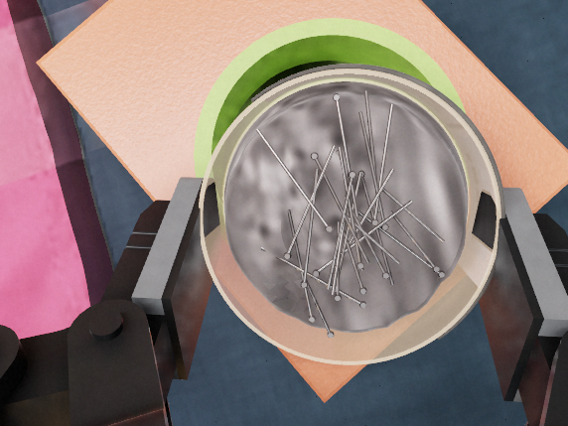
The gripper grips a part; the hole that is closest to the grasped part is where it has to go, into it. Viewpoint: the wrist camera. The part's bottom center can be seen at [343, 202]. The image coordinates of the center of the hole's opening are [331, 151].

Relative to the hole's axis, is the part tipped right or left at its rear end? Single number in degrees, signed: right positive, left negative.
-2
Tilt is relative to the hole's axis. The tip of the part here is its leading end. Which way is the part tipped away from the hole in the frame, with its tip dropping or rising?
rising
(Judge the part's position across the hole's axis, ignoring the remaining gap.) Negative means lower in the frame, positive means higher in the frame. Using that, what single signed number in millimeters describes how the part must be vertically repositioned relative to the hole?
+13.7 mm
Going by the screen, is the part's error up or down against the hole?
The error is down on the screen.
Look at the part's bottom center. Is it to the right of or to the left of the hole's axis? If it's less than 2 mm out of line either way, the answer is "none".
right
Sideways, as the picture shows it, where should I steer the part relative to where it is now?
Further left
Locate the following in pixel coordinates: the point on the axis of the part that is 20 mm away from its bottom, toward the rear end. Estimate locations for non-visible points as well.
[345, 217]
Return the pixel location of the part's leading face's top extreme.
[342, 77]
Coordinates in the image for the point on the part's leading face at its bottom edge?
[344, 321]
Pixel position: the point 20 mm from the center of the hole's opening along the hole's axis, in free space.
[334, 135]
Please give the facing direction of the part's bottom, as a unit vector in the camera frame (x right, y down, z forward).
[0.09, -0.12, 0.99]
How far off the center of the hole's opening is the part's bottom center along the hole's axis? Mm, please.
Unclear from nearly end-on: about 4 to 19 mm. A look from the side would settle it.
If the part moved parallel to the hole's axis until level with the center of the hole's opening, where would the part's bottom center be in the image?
[341, 205]
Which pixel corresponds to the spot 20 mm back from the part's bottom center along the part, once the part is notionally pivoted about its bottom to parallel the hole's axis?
[349, 194]
